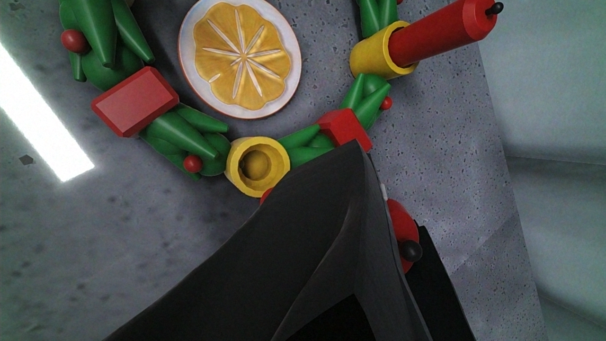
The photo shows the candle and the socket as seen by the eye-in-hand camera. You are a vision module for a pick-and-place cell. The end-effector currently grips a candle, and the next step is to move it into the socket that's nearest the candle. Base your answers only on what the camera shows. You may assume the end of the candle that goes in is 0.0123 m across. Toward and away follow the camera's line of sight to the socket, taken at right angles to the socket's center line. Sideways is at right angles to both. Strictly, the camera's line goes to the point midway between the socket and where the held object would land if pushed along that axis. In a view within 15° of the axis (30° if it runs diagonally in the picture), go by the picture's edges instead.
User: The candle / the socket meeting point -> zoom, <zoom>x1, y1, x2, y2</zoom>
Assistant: <zoom>160, 130, 350, 320</zoom>
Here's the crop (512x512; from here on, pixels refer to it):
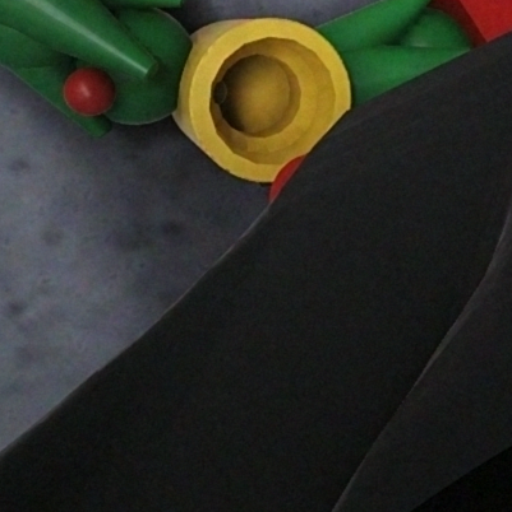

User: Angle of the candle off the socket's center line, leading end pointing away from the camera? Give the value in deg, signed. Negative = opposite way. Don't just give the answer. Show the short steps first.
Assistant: If it were straight, the candle would be seen about 22° from end-on
It's seen about 22° from end-on
Its back end leans 22 - 22 = 0°
Final answer: 0

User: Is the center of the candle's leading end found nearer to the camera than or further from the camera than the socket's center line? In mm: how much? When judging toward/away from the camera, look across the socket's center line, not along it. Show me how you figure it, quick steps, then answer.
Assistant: Leading end at (307, 195), socket at (274, 101)
Gap along the axis ≈ 5.4 mm
Pushed straight in, it lands at (296, 188)
Its miss has a component of 61.8 px further from the camera
Scale that way ≈ 6.51 px/mm
Offset = 61.8 / 6.51 = 9.5 mm
Final answer: 9.5 mm further

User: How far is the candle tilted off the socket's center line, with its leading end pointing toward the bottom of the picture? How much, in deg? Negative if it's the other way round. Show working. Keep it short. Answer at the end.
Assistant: Leading end at (307, 195)
10 mm back along its center line: (334, 205)
If it were straight, that would be at (331, 212)
The difference has a component of 8.0 px toward the top of the picture
At about 7.82 px/mm, that's 8.0 / 7.82 = 1.0 mm
Its back end leans asin(1.0 / 10) = 6° that way, so its leading end points toward the bottom of the picture
Final answer: +6
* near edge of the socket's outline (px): (218, 69)
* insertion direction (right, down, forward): [-0.40, -0.11, 0.91]
